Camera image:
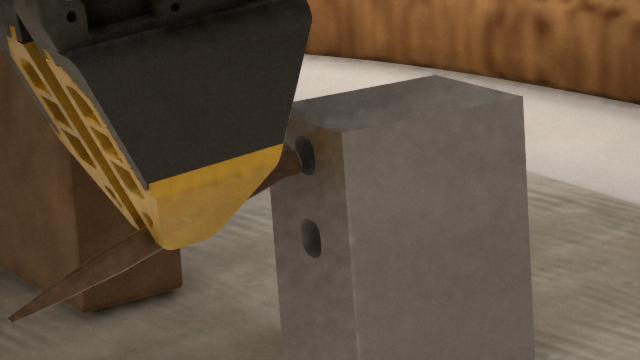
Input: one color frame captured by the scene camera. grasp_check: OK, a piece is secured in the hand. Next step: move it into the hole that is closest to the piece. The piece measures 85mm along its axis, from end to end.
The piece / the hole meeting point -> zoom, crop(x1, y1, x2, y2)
crop(250, 120, 350, 220)
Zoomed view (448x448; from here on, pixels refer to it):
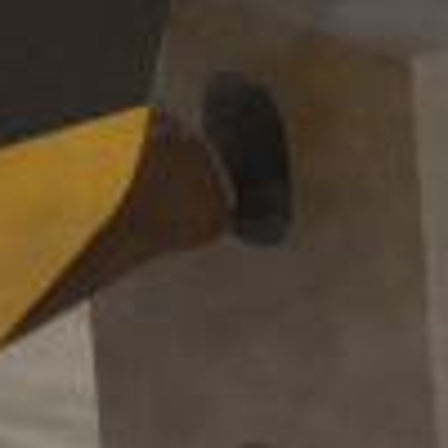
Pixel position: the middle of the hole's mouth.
[246, 160]
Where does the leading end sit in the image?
[201, 163]
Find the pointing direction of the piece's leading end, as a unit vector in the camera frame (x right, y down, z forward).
[0.82, -0.48, 0.32]
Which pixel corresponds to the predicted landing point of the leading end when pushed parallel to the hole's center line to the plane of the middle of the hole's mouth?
[231, 157]
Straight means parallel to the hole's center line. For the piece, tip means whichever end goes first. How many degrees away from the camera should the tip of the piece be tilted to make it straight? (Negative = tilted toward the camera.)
8°
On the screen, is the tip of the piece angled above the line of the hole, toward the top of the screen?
Yes
